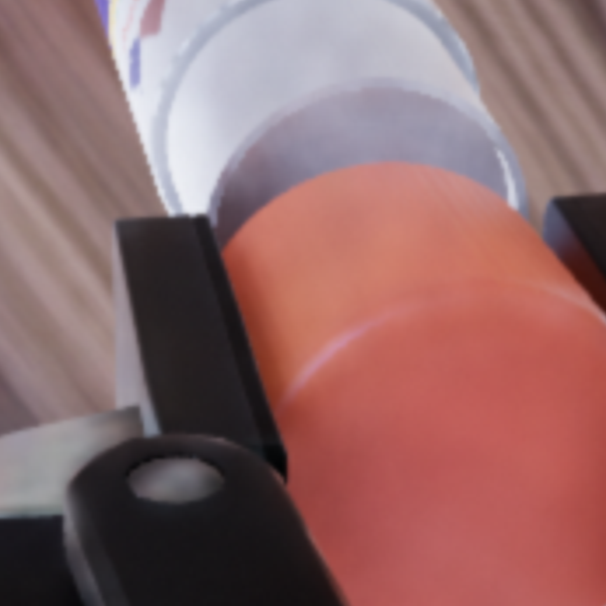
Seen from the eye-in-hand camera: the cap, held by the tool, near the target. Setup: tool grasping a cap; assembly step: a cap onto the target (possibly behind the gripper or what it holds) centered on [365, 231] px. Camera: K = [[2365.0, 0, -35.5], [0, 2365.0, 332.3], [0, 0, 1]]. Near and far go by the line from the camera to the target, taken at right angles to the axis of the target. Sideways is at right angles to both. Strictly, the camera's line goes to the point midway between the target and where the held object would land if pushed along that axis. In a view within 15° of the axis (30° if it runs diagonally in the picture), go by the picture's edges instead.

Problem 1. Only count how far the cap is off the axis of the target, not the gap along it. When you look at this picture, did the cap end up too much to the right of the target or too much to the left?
left
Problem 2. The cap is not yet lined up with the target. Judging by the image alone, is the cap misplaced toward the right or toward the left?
Toward the left
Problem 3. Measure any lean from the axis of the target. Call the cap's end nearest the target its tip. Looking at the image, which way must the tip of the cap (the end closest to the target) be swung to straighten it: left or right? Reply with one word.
right
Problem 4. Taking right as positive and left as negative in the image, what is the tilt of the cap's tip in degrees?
-2°
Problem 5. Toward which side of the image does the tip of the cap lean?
Left
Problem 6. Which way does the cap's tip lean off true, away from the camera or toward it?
Away
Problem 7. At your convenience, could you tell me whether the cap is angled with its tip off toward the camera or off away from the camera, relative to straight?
Away
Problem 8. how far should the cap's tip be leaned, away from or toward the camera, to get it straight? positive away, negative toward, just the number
-5°
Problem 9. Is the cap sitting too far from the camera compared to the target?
Yes
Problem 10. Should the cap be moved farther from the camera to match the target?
No
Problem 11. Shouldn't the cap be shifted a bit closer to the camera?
Yes
